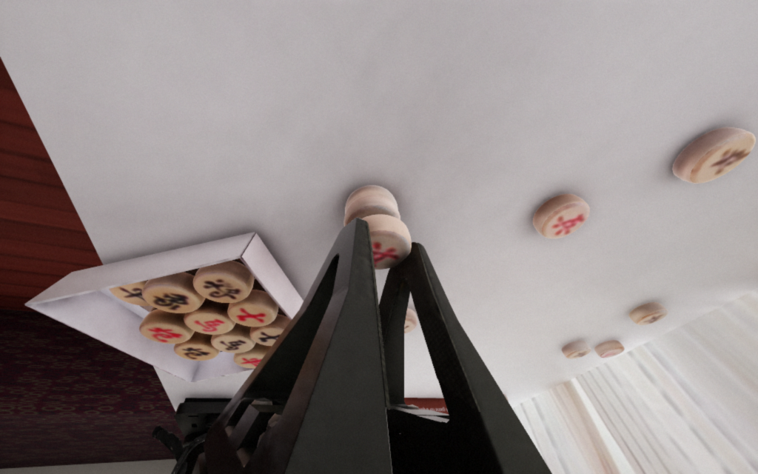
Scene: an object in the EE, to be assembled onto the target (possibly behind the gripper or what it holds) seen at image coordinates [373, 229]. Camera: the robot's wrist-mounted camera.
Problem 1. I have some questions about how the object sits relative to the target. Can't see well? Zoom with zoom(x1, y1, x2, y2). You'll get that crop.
zoom(310, 150, 430, 270)
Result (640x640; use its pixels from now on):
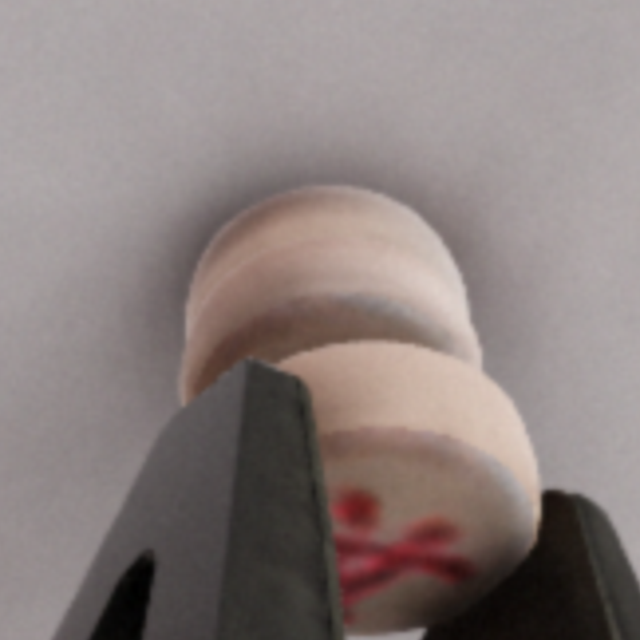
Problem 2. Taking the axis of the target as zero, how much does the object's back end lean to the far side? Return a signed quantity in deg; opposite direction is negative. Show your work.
If it were straight, the object would be seen about 40° from end-on
It's seen about 47° from end-on
Its back end leans 47 - 40 = 7° to the far side, so its leading end points to the near side
So: 7
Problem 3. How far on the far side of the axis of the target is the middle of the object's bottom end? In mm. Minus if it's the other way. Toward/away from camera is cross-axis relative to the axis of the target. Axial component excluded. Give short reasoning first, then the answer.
Leading end at [363, 451], target at [336, 420]
Gap along the axis ≈ 6.7 mm
Pushed straight on, it lands at [356, 400]
Its miss has a component of 16.7 px to the near side
Scale that way ≈ 9.15 px/mm
Offset = 16.7 / 9.15 = 1.8 mm
So: -1.8
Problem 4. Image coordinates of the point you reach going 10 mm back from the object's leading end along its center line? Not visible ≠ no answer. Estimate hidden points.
[371, 547]
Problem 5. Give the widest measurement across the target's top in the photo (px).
297 px
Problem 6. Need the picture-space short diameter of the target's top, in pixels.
231 px
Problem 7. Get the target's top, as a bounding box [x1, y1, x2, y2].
[187, 295, 482, 528]
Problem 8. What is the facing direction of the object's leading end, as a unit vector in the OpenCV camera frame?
[-0.06, -0.74, 0.67]
